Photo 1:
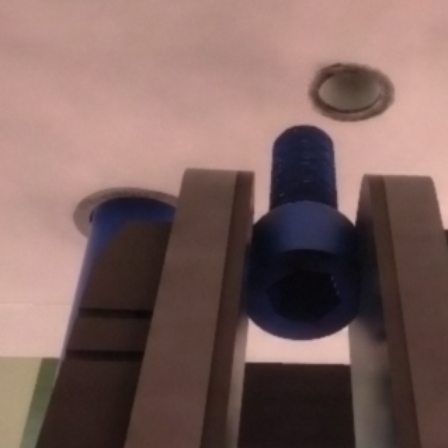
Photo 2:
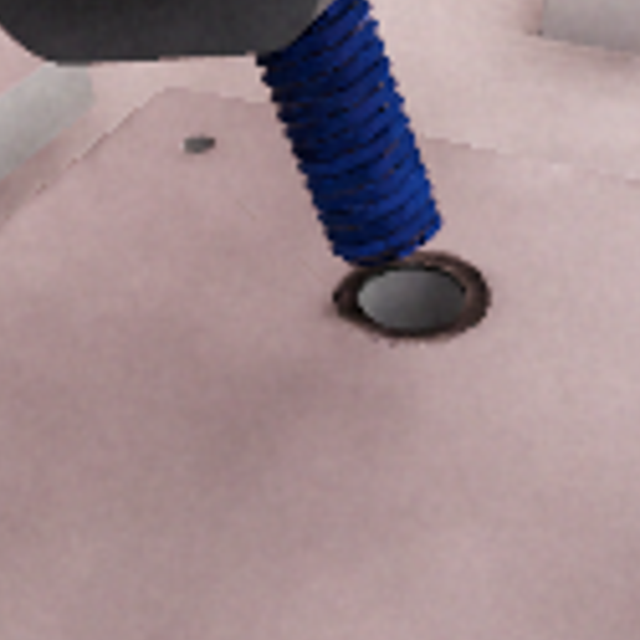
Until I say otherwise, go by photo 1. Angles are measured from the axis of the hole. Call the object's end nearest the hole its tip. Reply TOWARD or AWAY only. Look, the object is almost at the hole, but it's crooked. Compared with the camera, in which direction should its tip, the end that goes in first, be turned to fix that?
TOWARD

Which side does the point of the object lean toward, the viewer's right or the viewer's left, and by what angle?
The viewer's left, 2°

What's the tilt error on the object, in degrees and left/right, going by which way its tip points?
2° left

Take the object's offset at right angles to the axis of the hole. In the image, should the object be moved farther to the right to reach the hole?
Yes
